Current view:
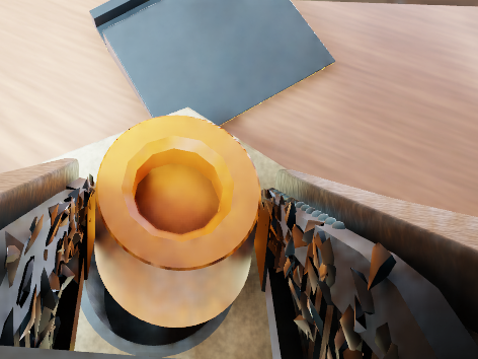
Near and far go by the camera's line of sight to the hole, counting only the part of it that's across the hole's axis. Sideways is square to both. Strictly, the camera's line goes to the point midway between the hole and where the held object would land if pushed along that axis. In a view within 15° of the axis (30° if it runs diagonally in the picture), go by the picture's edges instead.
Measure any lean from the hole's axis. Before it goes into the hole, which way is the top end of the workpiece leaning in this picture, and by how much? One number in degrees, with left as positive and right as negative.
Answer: -8.3°
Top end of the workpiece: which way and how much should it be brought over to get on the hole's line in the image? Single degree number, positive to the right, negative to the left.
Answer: -8.3°
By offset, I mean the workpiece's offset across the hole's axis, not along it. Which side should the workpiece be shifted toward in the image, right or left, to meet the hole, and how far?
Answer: Left, 5.1 mm
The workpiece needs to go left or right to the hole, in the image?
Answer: Left
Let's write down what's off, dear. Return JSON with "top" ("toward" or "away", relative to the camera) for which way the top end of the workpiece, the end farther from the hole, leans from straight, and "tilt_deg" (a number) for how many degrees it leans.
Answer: {"top": "toward", "tilt_deg": 7.7}
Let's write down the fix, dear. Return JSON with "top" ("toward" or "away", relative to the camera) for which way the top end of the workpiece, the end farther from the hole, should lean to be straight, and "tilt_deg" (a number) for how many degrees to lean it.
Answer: {"top": "away", "tilt_deg": 7.7}
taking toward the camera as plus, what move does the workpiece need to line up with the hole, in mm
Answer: -2.8 mm
